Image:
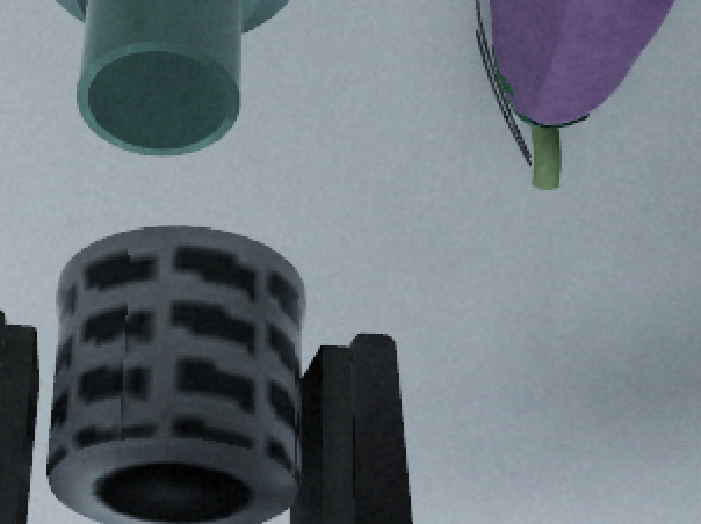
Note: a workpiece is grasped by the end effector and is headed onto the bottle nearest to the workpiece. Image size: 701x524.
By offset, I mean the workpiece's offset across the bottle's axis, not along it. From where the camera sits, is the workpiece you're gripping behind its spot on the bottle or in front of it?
Behind
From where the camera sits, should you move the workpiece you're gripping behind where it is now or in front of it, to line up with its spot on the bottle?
In front
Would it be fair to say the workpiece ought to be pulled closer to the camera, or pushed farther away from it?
pulled
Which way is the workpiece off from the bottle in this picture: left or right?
right
